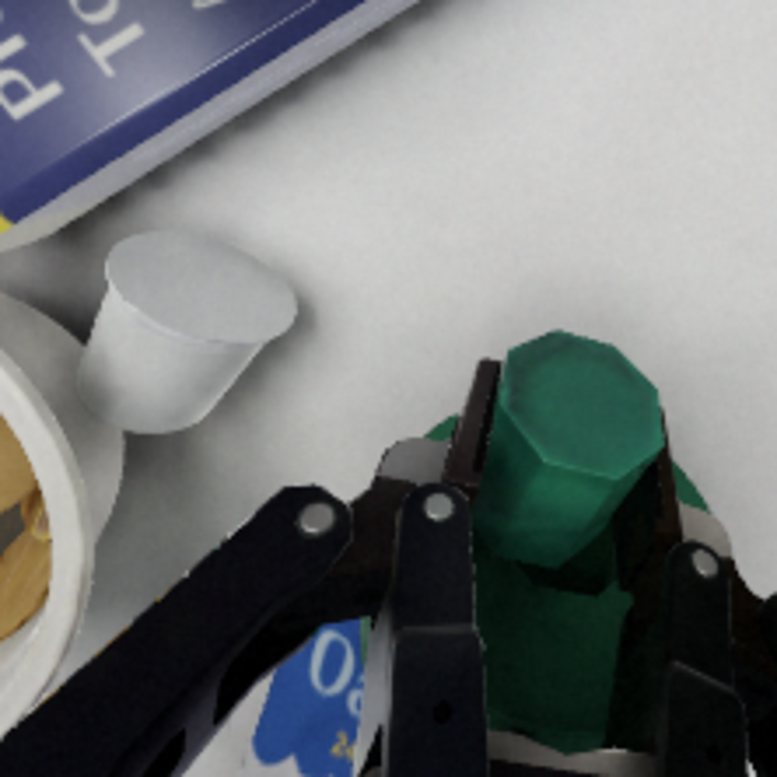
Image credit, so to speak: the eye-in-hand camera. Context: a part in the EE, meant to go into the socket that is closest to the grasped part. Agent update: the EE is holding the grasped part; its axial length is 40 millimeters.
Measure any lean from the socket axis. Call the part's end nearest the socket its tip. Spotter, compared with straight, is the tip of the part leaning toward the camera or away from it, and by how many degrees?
Away from the camera, 8°

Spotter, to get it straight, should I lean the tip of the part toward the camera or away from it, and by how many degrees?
Toward the camera, 8°

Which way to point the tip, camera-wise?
Toward the camera.

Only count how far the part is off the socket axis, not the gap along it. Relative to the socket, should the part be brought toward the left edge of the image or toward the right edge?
It should be brought toward the right edge.

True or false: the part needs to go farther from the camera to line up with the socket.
True

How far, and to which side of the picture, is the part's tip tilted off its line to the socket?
5° to the left
